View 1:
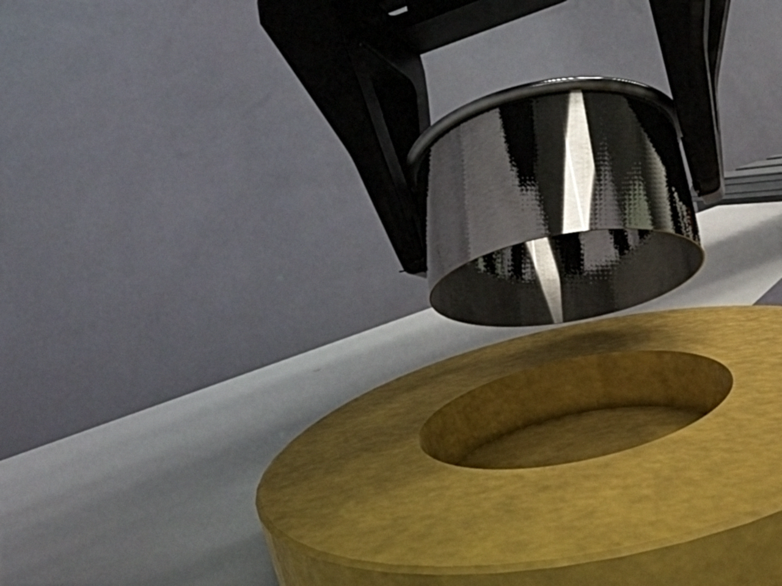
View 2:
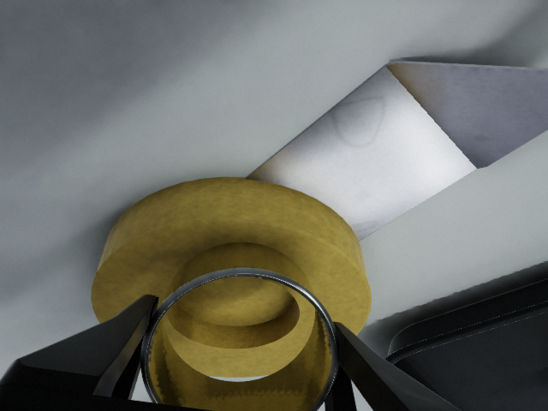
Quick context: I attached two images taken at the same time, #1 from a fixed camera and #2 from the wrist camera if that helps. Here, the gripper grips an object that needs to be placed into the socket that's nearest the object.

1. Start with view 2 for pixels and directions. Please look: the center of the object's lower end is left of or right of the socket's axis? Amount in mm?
3 mm right
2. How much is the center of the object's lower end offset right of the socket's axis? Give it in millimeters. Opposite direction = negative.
3
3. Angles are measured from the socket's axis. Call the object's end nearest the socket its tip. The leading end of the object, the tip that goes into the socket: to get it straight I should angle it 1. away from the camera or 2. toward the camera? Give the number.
2
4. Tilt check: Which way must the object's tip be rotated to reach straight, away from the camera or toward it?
The tip must be rotated 30° toward the camera.
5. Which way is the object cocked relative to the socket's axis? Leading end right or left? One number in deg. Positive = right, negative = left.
-2
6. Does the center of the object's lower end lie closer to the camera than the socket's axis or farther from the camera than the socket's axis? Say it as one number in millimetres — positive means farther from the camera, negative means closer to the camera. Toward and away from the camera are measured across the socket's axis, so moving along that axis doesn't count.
-31
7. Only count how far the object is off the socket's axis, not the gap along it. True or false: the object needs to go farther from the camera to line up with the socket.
True
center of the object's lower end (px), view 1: x=564, y=284
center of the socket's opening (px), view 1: x=569, y=402
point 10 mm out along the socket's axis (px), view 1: x=559, y=358
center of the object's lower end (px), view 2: x=240, y=314
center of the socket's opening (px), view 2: x=233, y=315
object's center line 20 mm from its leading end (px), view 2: x=241, y=339
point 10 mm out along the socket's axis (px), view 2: x=232, y=333
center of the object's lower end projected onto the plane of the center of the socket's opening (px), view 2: x=241, y=278
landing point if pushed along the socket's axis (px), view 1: x=582, y=359
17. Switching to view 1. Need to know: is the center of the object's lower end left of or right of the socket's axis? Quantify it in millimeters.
5 mm right
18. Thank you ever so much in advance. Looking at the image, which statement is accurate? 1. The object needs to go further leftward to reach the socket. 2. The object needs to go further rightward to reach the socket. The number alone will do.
1
